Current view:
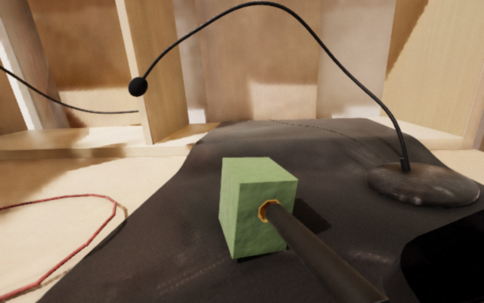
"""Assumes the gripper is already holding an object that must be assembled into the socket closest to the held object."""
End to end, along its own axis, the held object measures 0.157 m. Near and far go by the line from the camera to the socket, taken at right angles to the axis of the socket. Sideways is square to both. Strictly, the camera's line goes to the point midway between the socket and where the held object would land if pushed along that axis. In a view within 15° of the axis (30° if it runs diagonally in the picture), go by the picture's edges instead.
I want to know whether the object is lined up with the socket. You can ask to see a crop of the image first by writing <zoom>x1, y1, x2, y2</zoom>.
<zoom>220, 173, 350, 303</zoom>
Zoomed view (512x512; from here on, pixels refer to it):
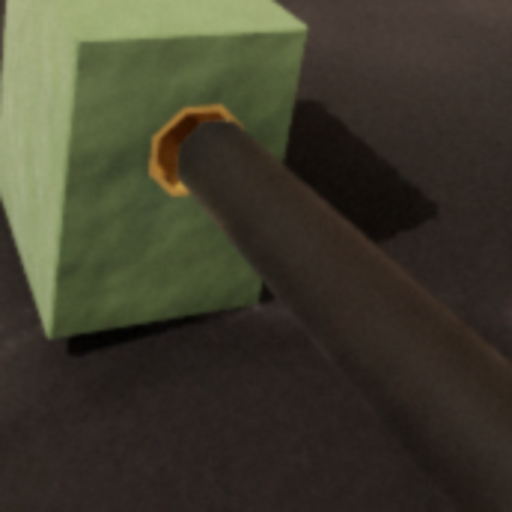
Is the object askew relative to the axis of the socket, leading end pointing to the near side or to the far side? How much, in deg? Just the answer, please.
Far side, 8°
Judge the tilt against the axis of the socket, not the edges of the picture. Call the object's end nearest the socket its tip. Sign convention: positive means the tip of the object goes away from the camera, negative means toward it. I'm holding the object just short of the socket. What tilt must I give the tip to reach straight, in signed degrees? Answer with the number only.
-8
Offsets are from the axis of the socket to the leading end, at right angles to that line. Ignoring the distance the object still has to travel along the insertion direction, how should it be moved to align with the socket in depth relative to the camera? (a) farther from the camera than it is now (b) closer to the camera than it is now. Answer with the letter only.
a
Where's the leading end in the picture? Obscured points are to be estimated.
(211,154)
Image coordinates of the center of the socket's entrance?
(196,150)
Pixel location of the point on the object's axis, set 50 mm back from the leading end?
(389,337)
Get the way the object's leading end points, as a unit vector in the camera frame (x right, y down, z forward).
[-0.27, -0.14, 0.95]
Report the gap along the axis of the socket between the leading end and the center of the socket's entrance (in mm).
6.7 mm
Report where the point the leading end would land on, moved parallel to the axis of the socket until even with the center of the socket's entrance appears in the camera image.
(195,134)
